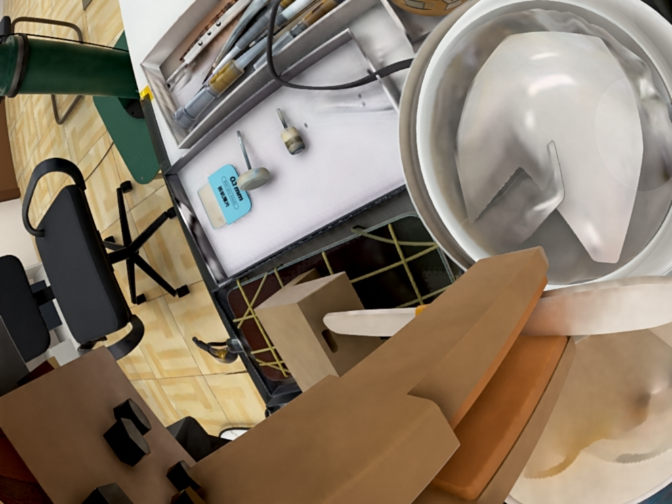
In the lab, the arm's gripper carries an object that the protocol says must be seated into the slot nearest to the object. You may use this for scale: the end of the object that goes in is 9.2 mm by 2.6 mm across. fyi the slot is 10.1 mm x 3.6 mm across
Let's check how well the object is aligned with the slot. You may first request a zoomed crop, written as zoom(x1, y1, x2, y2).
zoom(260, 270, 370, 380)
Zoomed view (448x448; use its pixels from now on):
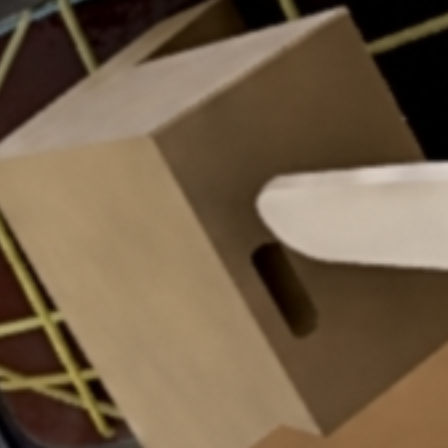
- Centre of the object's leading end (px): (275, 217)
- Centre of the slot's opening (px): (286, 289)
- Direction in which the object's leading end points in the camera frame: [-0.47, 0.19, 0.86]
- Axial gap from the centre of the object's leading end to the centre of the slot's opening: 6.9 mm
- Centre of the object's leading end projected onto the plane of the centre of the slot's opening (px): (238, 219)
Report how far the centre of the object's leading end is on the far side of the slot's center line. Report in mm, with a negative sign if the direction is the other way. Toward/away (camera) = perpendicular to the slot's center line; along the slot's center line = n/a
-5.1
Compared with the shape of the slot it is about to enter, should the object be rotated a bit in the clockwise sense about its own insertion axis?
Yes
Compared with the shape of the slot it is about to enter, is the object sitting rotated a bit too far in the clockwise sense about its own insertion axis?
No
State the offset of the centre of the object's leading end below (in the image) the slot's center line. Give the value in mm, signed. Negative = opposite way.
-6.7
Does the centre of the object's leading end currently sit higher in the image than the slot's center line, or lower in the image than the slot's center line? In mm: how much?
Higher, 6.7 mm
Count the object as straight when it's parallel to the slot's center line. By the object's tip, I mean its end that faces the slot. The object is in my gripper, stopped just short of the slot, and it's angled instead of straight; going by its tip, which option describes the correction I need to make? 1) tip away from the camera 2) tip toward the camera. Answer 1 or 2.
2
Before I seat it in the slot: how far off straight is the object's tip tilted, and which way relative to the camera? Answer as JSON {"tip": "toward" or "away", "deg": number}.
{"tip": "away", "deg": 2.9}
